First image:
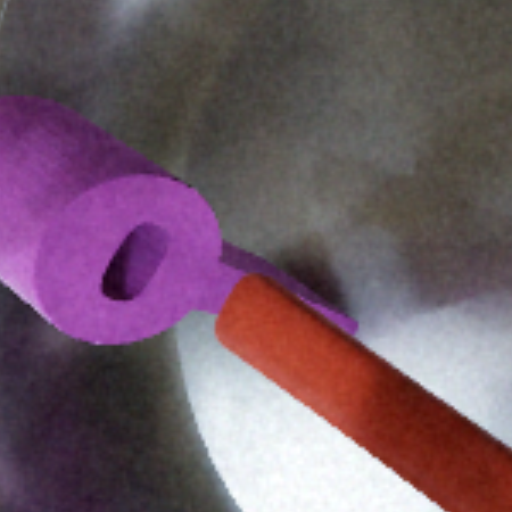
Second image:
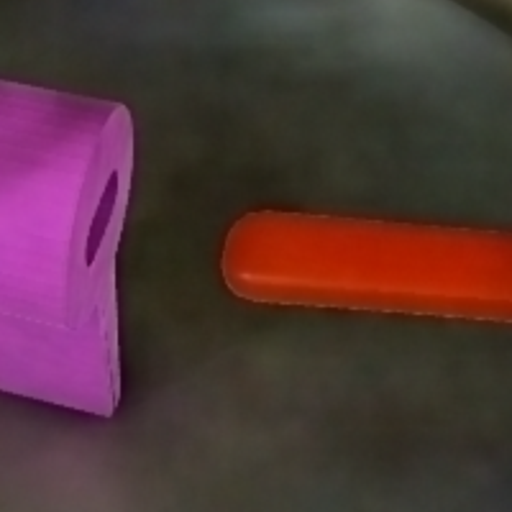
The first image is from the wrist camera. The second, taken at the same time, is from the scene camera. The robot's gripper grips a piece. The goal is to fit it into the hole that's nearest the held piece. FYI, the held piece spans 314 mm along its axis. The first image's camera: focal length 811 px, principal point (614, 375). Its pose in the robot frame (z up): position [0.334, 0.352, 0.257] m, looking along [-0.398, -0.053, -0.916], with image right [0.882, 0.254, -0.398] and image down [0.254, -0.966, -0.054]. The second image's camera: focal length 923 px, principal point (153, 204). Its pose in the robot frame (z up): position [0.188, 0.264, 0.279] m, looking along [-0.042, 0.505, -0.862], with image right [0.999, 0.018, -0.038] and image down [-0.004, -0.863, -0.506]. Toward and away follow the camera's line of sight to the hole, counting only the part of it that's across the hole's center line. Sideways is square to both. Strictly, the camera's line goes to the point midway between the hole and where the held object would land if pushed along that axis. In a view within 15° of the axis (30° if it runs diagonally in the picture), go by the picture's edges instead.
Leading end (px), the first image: (234, 302)
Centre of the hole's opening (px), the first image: (136, 262)
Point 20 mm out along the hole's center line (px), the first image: (193, 305)
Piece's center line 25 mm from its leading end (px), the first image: (300, 349)
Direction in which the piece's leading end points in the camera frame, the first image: [-0.75, -0.41, 0.52]
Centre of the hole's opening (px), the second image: (102, 217)
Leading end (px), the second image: (226, 252)
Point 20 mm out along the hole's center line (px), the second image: (217, 242)
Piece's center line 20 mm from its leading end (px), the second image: (342, 262)
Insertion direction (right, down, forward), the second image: [-0.97, -0.20, 0.16]
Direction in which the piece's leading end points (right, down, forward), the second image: [-0.96, -0.07, 0.27]
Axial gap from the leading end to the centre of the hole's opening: 21.2 mm
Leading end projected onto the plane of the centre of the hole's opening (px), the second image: (110, 227)
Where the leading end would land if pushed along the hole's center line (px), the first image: (174, 258)
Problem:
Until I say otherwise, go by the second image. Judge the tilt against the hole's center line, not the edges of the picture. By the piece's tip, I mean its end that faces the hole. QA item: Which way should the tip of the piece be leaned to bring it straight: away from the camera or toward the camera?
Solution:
The tip should be leaned 6.6° toward the camera.
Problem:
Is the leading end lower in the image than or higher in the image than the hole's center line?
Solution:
Lower
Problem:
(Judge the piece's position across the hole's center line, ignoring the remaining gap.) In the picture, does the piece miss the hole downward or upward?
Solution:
It misses downward in the picture.
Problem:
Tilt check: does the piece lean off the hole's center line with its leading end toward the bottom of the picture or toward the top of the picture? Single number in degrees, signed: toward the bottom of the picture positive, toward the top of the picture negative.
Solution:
7.3
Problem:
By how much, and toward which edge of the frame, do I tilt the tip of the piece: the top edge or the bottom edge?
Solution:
7.3° toward the top edge
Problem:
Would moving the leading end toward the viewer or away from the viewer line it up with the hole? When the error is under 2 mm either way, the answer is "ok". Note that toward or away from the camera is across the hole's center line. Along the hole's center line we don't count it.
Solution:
Toward
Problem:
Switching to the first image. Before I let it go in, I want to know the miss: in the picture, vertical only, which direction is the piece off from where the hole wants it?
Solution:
Up
